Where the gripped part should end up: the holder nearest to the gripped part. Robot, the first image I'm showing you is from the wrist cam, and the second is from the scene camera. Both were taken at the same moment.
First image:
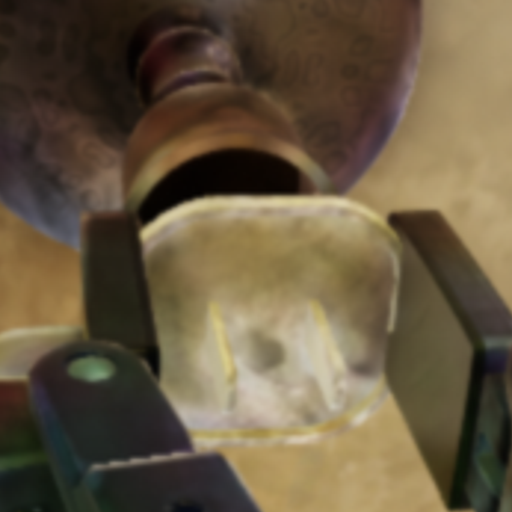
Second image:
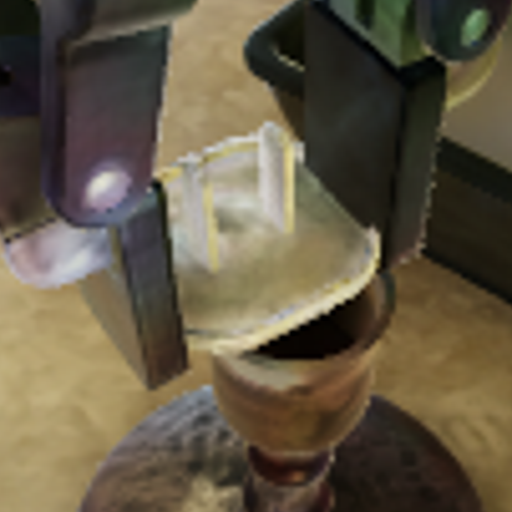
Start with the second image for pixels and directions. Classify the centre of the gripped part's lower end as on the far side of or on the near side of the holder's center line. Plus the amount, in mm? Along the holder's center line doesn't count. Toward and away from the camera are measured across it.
Far side, 5 mm
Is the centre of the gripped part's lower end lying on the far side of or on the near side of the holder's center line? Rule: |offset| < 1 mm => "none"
Far side
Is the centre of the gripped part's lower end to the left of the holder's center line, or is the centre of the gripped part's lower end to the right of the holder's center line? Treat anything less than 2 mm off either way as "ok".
Left
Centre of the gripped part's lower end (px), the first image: [260, 318]
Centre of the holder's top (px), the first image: [231, 244]
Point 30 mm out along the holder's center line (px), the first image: [263, 363]
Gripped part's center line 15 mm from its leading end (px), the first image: [280, 379]
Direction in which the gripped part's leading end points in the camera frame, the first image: [-0.04, -0.32, 0.95]
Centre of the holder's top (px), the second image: [295, 288]
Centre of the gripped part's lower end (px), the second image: [241, 243]
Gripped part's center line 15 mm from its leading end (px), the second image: [237, 170]
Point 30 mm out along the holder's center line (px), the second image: [301, 133]
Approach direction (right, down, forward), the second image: [0.03, 0.57, 0.82]
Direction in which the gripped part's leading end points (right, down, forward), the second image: [0.05, 0.56, 0.83]
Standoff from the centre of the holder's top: 4 mm
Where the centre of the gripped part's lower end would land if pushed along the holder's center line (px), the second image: [241, 260]
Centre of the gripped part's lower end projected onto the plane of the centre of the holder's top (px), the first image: [256, 305]
